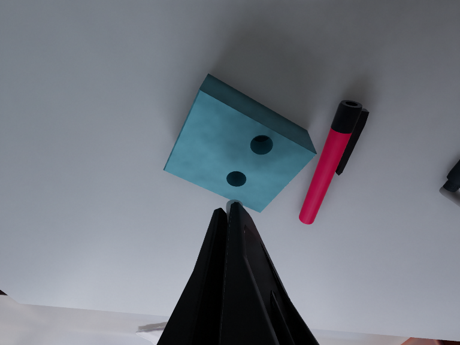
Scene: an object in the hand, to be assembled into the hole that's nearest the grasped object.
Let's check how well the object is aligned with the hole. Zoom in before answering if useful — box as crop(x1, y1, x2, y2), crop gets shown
crop(180, 140, 280, 240)
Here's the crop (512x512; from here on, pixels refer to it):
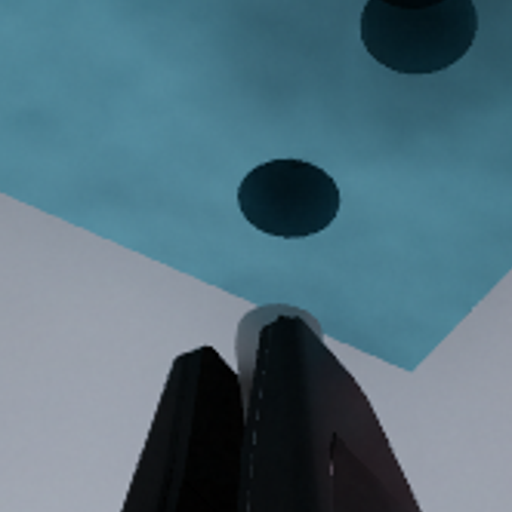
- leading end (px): (279, 333)
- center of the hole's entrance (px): (288, 199)
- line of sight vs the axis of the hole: 39°
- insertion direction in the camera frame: [0.08, -0.61, 0.79]
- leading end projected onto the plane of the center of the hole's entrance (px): (287, 237)
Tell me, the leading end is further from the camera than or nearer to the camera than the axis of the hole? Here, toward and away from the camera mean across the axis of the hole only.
further
